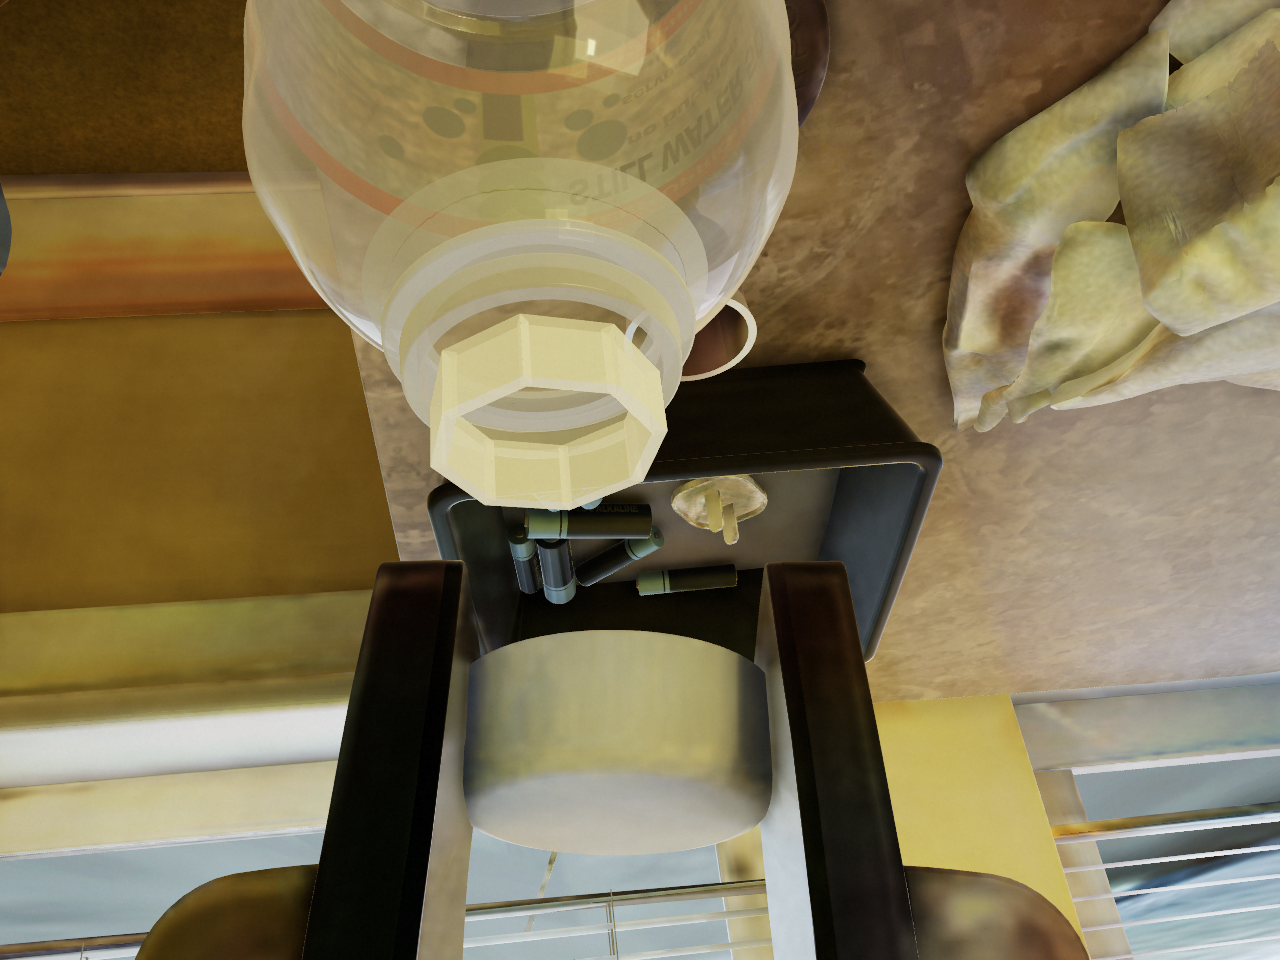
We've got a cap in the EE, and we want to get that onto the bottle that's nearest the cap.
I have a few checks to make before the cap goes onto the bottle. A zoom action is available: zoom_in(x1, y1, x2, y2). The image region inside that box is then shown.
zoom_in(160, 190, 930, 960)
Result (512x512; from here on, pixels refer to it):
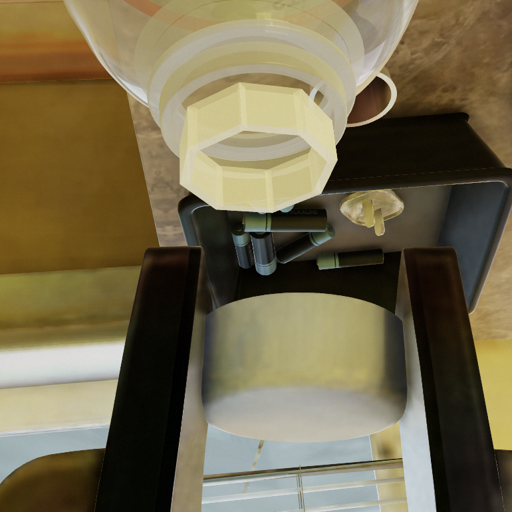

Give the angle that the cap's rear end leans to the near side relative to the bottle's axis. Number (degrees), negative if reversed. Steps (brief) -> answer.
If it were straight, the cap would be seen about 67° from end-on
It's seen about 68° from end-on
Its rear end leans 68 - 67 = 1° to the far side, so its leading end points to the near side
So: -1

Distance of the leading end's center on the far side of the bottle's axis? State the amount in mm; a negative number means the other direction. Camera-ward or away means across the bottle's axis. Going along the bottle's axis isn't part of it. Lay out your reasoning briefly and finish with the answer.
Leading end at (302,335), bottle at (258,172)
Gap along the axis ≈ 23.4 mm
Pushed straight on, it lands at (288,190)
Its miss has a component of 20.4 px to the far side
Scale that way ≈ 3.8 px/mm
Offset = 20.4 / 3.8 = 5.4 mm
So: 5.4

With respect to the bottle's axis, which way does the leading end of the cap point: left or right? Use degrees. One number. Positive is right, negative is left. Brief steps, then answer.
Leading end at (302,335)
10 mm back along its center line: (301,410)
If it were straight, that would be at (308,409)
The difference has a component of 7.4 px left
At about 7.88 px/mm, that's 7.4 / 7.88 = 0.9 mm
Its rear end leans asin(0.9 / 10) = 5° that way, so its leading end points right
So: 5
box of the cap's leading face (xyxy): [195, 291, 407, 371]
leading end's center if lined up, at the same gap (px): (268,322)
